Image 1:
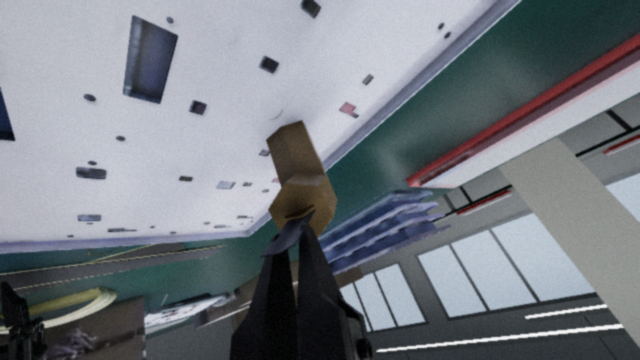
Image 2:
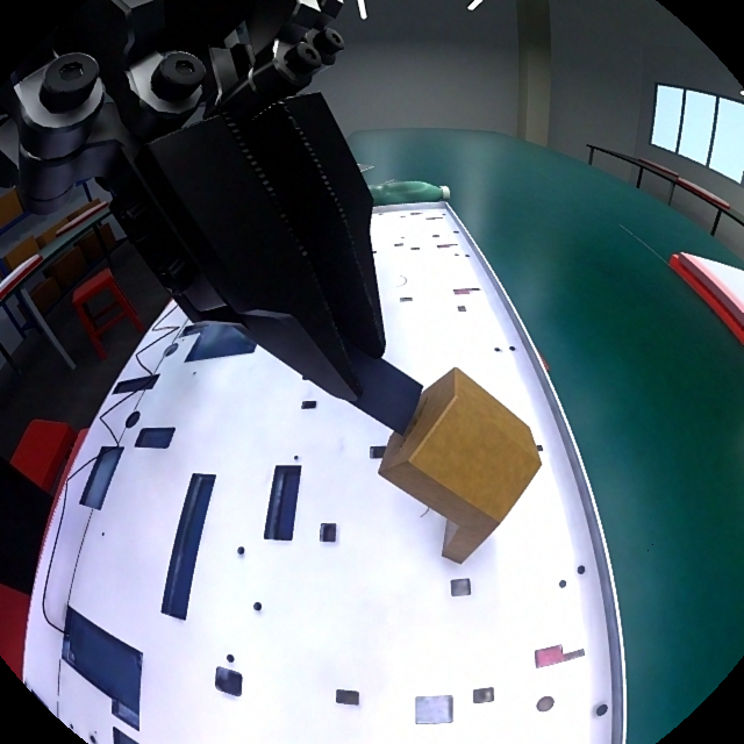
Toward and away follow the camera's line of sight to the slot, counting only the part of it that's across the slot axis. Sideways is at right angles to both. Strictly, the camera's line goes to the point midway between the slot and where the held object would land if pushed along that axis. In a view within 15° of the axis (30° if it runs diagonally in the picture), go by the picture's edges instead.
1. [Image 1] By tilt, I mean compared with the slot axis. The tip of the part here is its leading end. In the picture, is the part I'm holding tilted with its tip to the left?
No

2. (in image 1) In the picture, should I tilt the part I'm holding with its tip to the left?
Yes

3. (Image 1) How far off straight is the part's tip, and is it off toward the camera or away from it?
5°, toward the camera

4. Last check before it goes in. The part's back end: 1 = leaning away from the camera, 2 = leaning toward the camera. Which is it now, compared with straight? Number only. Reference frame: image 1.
1

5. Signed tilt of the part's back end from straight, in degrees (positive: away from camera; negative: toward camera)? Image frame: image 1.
+5°

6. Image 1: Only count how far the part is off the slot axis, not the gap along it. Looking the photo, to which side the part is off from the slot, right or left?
Right

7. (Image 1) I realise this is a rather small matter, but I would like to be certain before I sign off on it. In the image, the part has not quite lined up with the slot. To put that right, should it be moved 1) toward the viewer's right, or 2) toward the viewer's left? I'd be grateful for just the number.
2

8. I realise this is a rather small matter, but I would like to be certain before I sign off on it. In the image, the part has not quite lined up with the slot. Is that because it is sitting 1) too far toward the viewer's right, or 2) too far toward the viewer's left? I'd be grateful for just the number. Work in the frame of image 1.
1
